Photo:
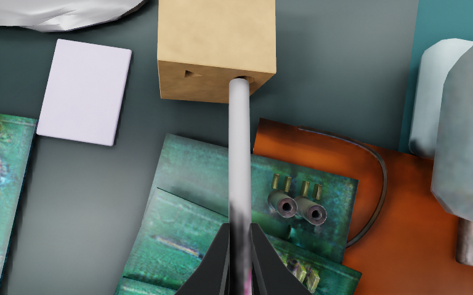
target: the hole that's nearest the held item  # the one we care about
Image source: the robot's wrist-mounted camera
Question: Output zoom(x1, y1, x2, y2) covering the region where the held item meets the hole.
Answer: zoom(190, 50, 290, 150)
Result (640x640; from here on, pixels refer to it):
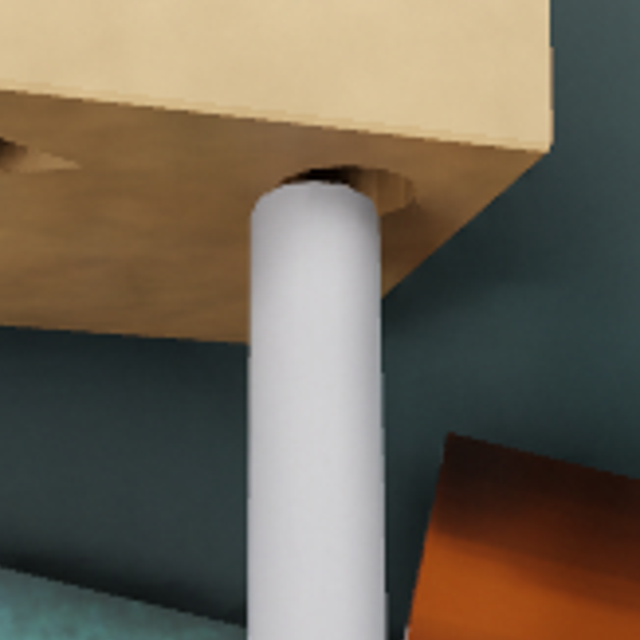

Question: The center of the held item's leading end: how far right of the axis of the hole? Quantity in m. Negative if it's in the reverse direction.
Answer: -0.0024

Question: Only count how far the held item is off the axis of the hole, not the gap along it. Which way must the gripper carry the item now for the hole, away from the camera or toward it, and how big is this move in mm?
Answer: Away from the camera, 1.8 mm.

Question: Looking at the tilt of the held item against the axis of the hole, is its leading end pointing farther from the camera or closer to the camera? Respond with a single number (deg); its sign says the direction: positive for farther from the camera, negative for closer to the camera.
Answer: 9

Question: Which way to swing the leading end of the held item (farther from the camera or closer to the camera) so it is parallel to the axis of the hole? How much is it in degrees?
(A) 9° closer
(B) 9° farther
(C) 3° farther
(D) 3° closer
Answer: A

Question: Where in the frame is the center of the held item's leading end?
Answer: [314, 209]

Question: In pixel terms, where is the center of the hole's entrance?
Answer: [345, 193]

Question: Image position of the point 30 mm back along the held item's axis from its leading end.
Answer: [317, 580]

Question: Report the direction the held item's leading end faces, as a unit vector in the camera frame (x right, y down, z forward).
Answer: [0.00, -0.97, 0.23]

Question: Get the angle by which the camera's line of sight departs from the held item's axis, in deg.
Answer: 62°

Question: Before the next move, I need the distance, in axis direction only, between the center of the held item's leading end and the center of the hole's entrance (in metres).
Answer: 0.0019 m

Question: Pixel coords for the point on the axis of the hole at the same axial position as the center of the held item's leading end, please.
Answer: [345, 217]

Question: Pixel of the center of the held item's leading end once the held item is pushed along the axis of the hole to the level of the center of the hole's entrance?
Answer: [314, 185]

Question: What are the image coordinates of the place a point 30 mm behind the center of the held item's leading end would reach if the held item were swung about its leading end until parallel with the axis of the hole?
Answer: [314, 591]
